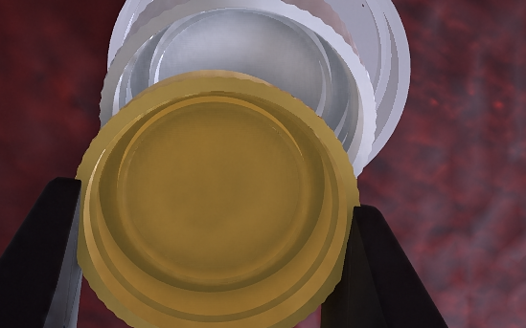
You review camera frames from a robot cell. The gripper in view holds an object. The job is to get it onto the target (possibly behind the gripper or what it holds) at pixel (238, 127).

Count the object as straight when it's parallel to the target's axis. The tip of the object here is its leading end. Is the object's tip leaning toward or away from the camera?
It's leaning away from the camera.
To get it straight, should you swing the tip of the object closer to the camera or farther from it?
closer
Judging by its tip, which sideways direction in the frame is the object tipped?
Left
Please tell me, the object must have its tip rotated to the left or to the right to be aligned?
To the right.
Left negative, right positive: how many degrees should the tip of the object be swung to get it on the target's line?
4.3°
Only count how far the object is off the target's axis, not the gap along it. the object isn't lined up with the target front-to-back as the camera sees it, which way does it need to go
forward, toward the camera
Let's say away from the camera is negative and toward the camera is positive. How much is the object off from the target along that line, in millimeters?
-6.4 mm
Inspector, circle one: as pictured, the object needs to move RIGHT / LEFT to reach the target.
Right
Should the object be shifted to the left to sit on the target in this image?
No
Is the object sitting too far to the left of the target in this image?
Yes
